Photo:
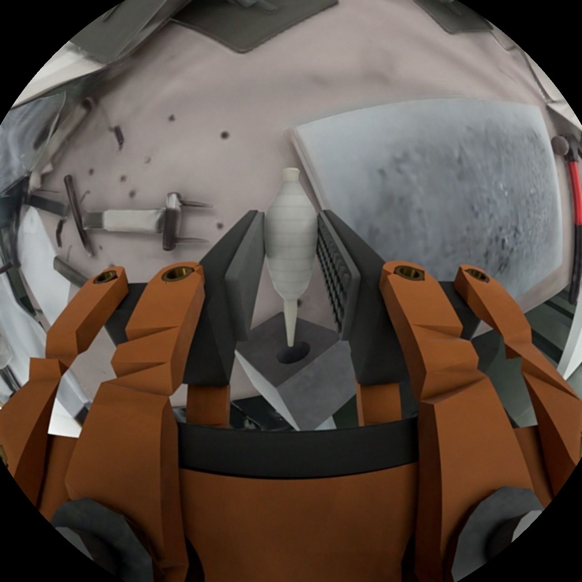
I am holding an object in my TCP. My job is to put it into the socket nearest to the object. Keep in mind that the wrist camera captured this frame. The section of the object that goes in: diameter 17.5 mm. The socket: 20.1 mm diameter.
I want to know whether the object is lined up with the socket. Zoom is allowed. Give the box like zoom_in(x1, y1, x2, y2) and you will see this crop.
zoom_in(190, 240, 360, 410)
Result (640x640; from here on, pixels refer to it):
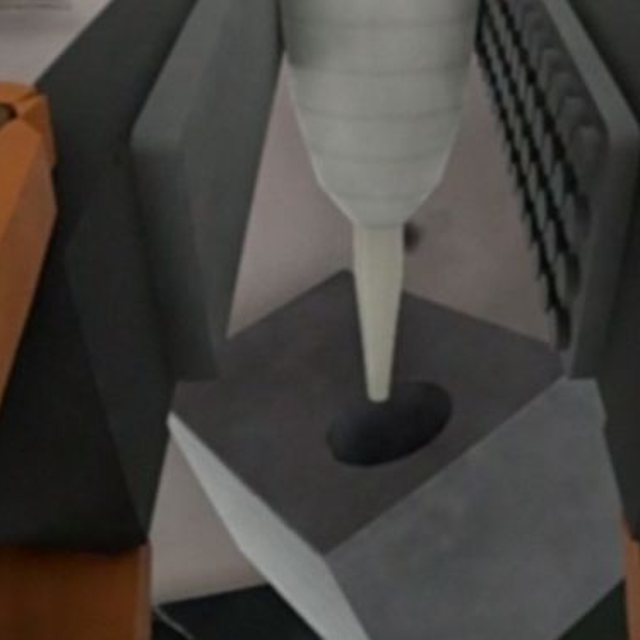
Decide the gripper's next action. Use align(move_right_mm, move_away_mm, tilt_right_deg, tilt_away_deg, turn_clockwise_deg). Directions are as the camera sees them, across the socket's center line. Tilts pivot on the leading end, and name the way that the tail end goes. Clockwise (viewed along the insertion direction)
align(-0.1, -0.8, -19, 5, 0)
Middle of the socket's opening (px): [388, 421]
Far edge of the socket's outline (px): [374, 389]
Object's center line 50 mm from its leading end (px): [379, 56]
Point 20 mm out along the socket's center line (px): [341, 310]
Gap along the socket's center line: 4 mm
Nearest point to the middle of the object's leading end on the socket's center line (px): [378, 398]
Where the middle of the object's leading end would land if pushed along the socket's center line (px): [388, 418]
